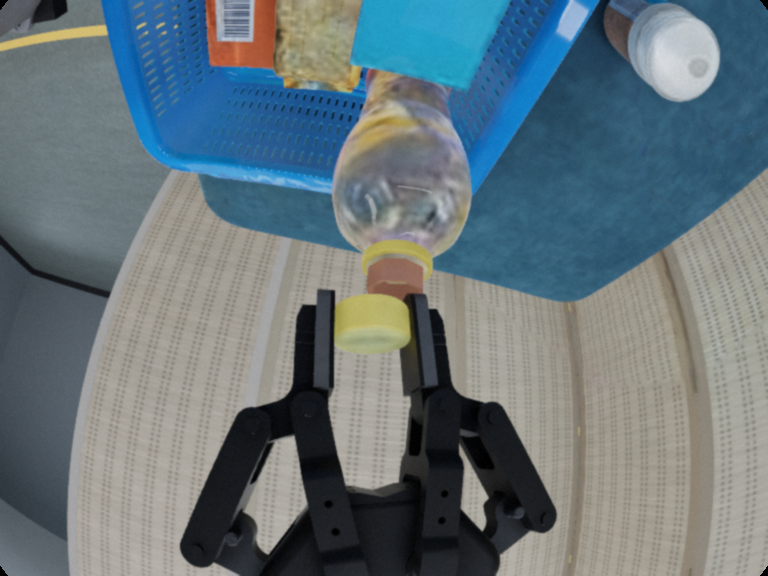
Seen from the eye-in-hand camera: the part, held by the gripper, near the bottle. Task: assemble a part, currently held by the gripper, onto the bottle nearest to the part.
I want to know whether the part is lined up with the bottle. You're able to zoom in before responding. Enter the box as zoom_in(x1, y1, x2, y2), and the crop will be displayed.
zoom_in(280, 190, 450, 360)
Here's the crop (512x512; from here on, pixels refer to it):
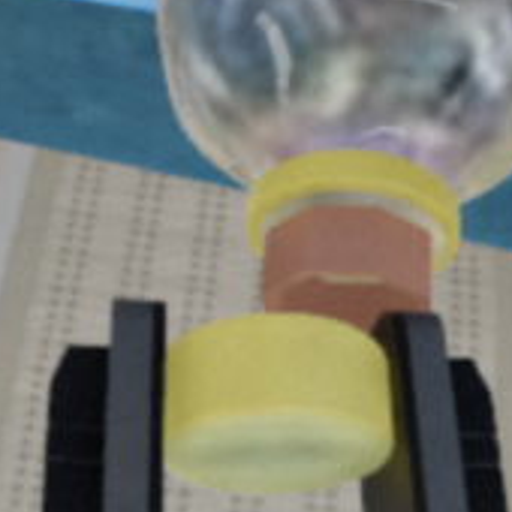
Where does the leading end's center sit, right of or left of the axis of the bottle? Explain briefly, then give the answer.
Leading end at [272, 361], bottle at [347, 311]
Gap along the axis ≈ 8.8 mm
Pushed straight on, it lands at [278, 300]
Its miss has a component of 69.1 px left
Scale that way ≈ 7.49 px/mm
Offset = 69.1 / 7.49 = 9.2 mm
Answer: left
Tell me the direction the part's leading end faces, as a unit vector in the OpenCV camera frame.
[-0.04, -0.88, 0.48]
